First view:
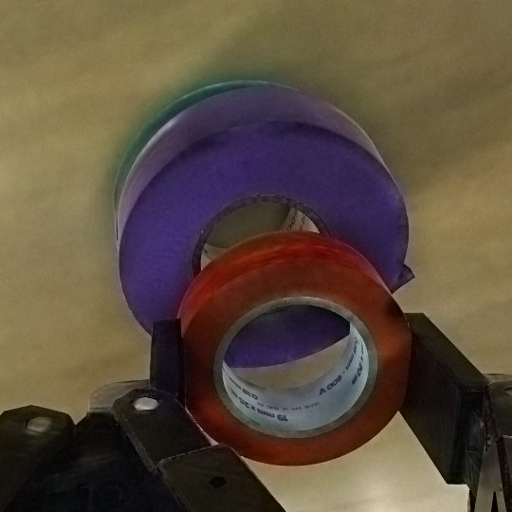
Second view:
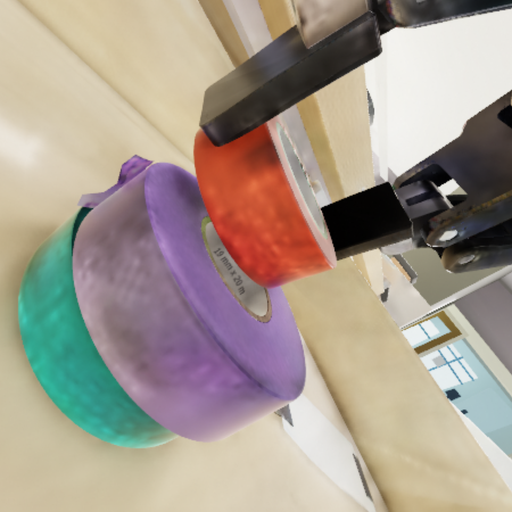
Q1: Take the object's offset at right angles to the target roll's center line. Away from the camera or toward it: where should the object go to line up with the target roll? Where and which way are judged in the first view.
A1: Toward it
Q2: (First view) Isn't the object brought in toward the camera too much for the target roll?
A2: No
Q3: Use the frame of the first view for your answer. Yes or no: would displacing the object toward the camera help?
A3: Yes
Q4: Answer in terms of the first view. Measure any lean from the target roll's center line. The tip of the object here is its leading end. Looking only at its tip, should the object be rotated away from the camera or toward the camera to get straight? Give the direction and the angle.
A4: Toward the camera, 13°
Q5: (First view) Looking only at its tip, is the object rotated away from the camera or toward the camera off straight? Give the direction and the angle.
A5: Away from the camera, 13°
